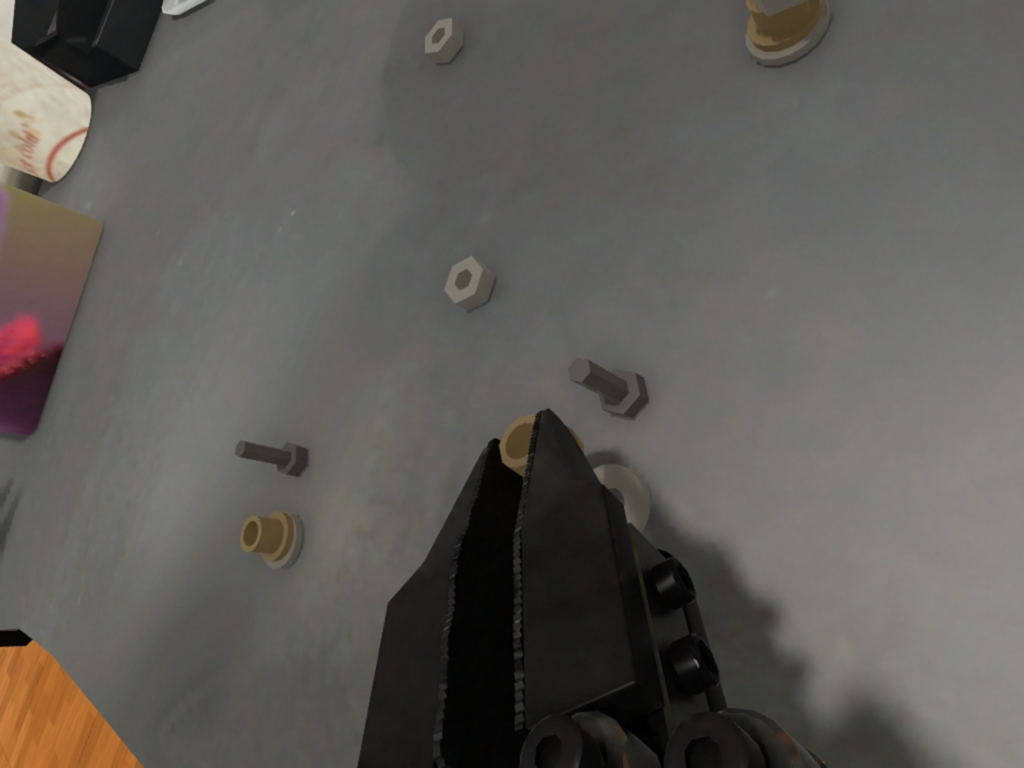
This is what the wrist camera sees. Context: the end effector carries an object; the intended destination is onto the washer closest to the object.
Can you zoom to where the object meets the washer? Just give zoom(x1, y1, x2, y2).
zoom(430, 360, 680, 610)
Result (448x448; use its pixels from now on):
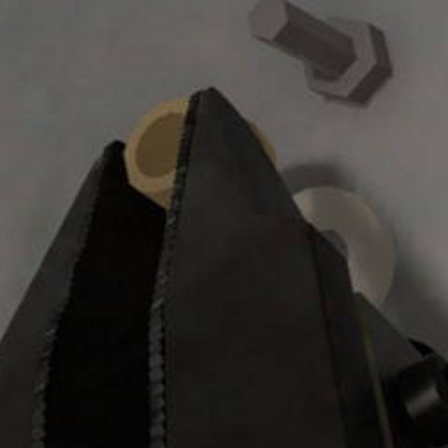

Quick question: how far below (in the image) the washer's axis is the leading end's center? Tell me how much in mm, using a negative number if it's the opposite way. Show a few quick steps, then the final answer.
Leading end at (218, 184), washer at (319, 258)
Gap along the axis ≈ 17.4 mm
Pushed straight on, it lands at (304, 211)
Its miss has a component of 41.1 px toward the top of the picture
Scale that way ≈ 9.15 px/mm
Offset = 41.1 / 9.15 = 4.5 mm
So: -4.5

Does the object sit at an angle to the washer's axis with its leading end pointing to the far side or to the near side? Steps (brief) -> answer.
Leading end at (218, 184)
10 mm back along its center line: (157, 140)
If it were straight, that would be at (159, 165)
The difference has a component of 10.6 px to the far side
At about 8.32 px/mm, that's 10.6 / 8.32 = 1.3 mm
Its rear end leans asin(1.3 / 10) = 7° that way, so its leading end points to the near side
So: Near side

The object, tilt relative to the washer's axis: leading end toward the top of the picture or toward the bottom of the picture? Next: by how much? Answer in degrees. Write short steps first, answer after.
Leading end at (218, 184)
10 mm back along its center line: (157, 140)
If it were straight, that would be at (159, 165)
The difference has a component of 24.5 px toward the top of the picture
At about 10.64 px/mm, that's 24.5 / 10.64 = 2.3 mm
Its rear end leans asin(2.3 / 10) = 13° that way, so its leading end points toward the bottom of the picture
So: Down, 13 deg

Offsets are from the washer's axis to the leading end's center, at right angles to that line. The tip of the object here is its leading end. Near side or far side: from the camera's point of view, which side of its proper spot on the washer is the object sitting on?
Far side

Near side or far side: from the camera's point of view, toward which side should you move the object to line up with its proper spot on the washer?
Near side

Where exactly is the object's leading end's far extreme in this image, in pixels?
(169, 173)

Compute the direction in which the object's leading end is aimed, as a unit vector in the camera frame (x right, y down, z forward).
[0.61, 0.49, 0.62]
